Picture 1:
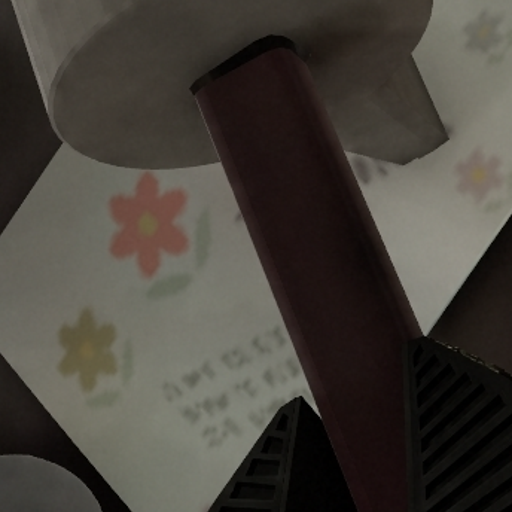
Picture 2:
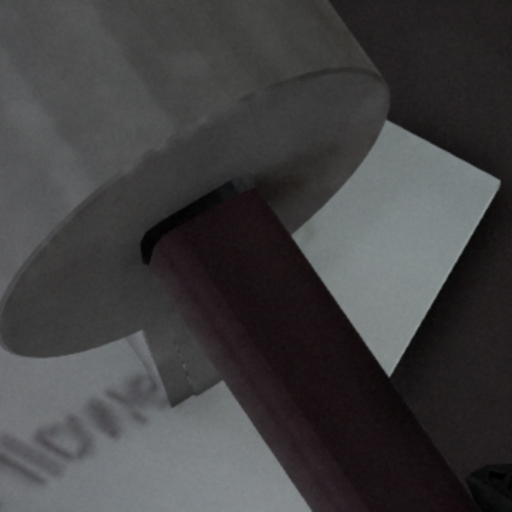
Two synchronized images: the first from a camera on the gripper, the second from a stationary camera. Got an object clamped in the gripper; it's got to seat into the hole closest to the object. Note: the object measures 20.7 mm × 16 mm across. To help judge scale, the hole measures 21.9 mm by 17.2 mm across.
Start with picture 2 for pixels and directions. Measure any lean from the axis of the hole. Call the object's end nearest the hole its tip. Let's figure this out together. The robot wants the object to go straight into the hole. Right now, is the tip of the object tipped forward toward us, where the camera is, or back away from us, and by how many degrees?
Forward toward us, 2 degrees.
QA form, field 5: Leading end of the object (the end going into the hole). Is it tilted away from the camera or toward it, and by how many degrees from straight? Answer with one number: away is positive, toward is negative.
-2°
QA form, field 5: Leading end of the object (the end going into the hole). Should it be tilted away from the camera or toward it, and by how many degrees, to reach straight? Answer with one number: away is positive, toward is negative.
2°
